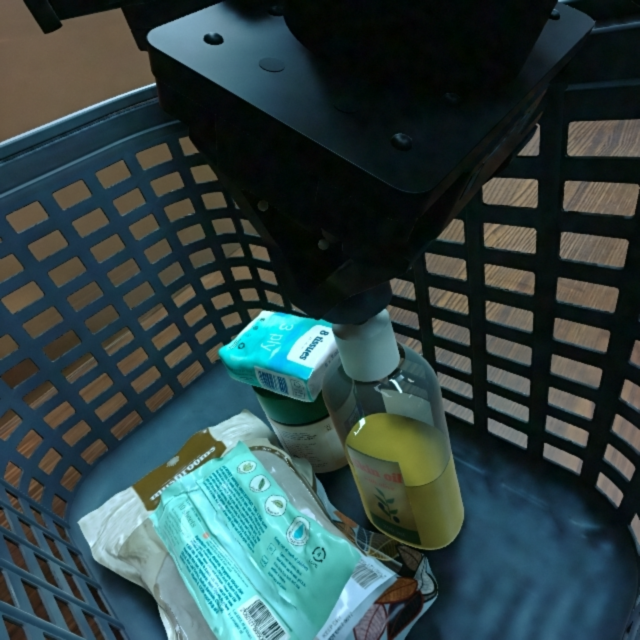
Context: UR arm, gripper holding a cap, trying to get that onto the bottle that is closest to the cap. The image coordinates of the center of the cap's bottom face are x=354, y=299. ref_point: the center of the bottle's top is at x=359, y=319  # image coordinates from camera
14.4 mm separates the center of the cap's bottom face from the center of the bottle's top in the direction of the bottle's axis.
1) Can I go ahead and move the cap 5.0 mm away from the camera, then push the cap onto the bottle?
Yes. It's already straight, so go ahead.
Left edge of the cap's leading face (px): x=317, y=310
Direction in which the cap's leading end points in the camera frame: [0.27, 0.77, 0.57]
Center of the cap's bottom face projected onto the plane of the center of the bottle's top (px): x=361, y=326
